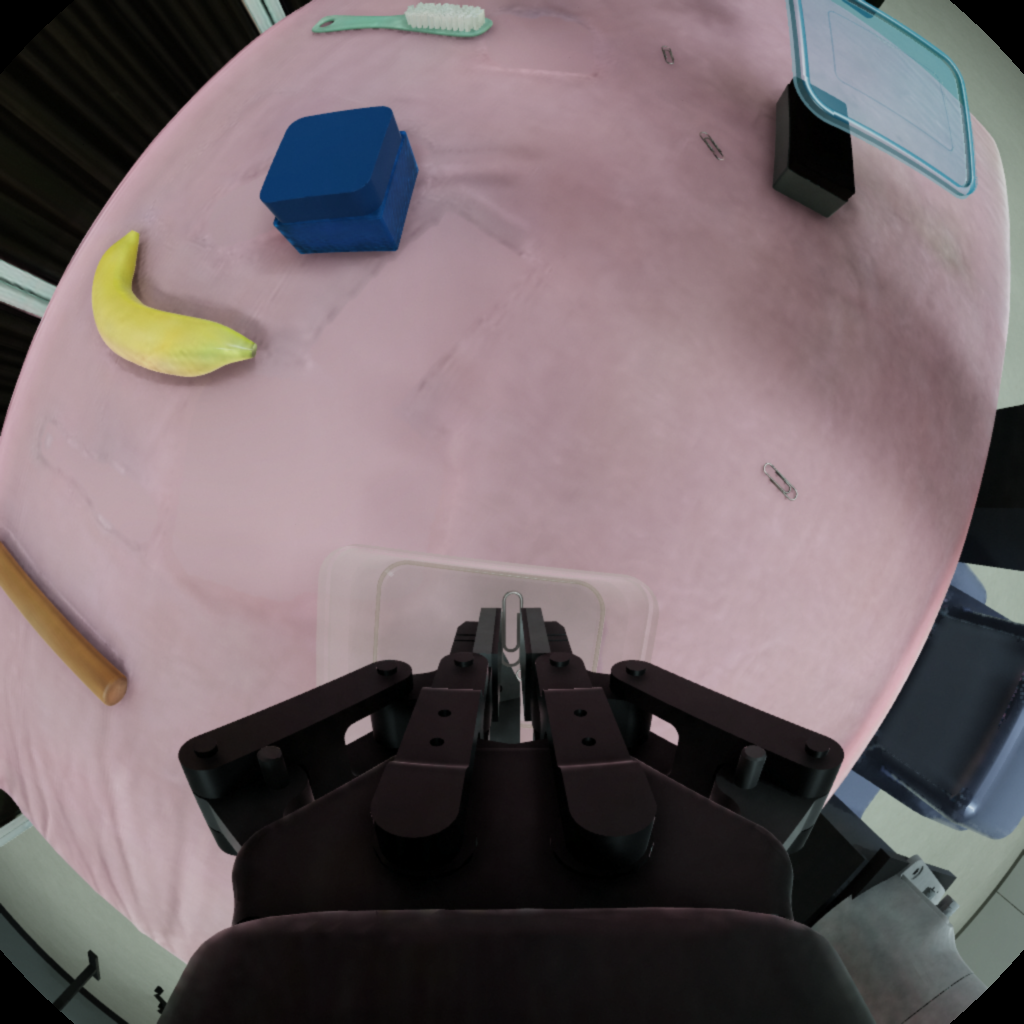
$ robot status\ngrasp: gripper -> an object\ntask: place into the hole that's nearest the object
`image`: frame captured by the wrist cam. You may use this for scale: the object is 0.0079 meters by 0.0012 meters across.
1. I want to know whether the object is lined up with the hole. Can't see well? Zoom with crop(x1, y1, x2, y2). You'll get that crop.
crop(430, 570, 600, 740)
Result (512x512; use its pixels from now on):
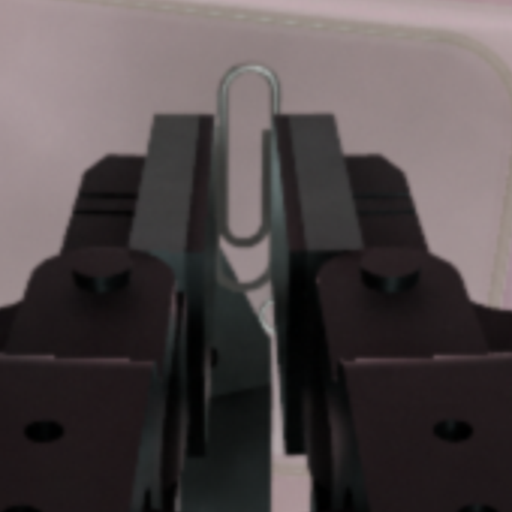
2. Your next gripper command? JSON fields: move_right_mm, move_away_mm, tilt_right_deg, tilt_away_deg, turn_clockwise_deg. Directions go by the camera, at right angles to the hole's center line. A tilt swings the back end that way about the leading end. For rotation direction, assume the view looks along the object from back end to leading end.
{"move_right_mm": -10.0, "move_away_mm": 0.0, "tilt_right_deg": 0, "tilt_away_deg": 7, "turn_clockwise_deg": 8}
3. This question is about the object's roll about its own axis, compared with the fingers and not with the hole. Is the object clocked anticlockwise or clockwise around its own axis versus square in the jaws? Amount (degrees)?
Anticlockwise, 7°
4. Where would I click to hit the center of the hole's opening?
[159, 356]
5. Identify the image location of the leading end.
[244, 291]
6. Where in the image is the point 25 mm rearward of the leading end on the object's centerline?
[245, 92]
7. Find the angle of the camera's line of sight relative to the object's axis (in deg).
62°
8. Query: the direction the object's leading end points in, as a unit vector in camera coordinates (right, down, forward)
[0.00, 0.99, 0.15]
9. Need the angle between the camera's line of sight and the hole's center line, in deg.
67°
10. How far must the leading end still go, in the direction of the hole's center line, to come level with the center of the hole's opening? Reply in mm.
8 mm
